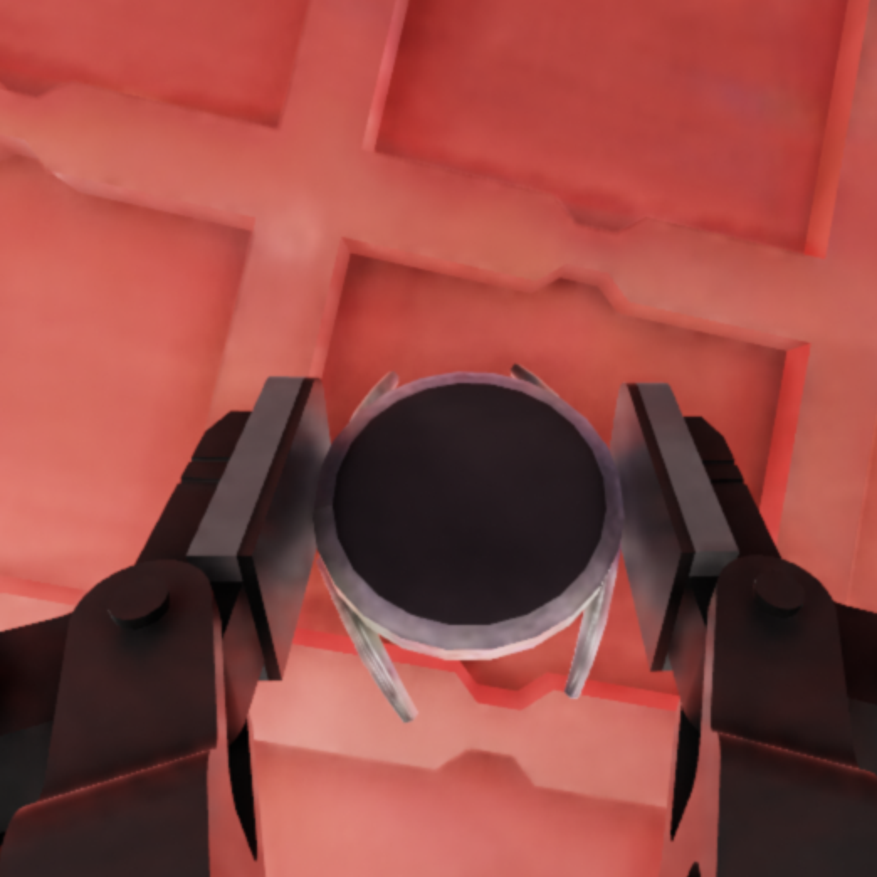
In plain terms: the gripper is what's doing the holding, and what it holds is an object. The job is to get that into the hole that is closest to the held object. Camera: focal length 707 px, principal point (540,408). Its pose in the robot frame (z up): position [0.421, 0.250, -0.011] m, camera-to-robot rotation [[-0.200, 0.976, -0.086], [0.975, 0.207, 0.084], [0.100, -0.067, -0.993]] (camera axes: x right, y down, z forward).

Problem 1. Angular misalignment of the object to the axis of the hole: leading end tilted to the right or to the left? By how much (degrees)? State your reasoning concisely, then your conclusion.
Leading end at (471,522)
10 mm back along its center line: (472,492)
If it were straight, that would be at (471,528)
The difference has a component of 1.1 px to the right
At about 6.81 px/mm, that's 1.1 / 6.81 = 0.2 mm
Its rear end leans asin(0.2 / 10) = 1° that way, so its leading end points to the left
So: Left, 1°
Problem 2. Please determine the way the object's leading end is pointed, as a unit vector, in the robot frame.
[0.51, 0.09, -0.86]
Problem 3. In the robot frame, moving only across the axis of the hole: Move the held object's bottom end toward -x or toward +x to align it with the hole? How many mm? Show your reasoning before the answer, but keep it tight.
Move to the right ≈ 13.4 mm, along [-0.20, 0.98, 0.00]
Move toward the bottom of the picture ≈ -6.0 mm, along [0.98, 0.20, 0.00]
x: 13.4 × -0.2 + -6.0 × 0.98 = -8.6 mm
So: -x, 8.6 mm
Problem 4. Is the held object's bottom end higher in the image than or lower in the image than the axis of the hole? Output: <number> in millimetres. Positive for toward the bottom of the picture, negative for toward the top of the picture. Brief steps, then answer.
Leading end at (471,522), hole at (544,481)
Gap along the axis ≈ 14.8 mm
Pushed straight in, it lands at (470,514)
Its miss has a component of 33.0 px toward the bottom of the picture
Scale that way ≈ 5.52 px/mm
Offset = 33.0 / 5.52 = 6.0 mm
So: 6.0
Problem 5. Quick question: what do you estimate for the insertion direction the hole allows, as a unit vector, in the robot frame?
[0.00, 0.00, -1.00]
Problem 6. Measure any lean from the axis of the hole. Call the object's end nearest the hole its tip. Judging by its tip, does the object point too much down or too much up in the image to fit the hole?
down
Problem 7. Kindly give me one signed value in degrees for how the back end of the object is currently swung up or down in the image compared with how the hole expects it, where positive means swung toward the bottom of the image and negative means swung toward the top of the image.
-31°
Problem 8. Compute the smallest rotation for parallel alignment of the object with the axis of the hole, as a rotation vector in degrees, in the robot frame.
[-5, 31, 0]
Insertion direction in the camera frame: [-0.10, 0.07, 0.99]
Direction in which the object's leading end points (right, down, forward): [-0.10, 0.57, 0.82]
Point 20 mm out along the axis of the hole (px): (558,485)
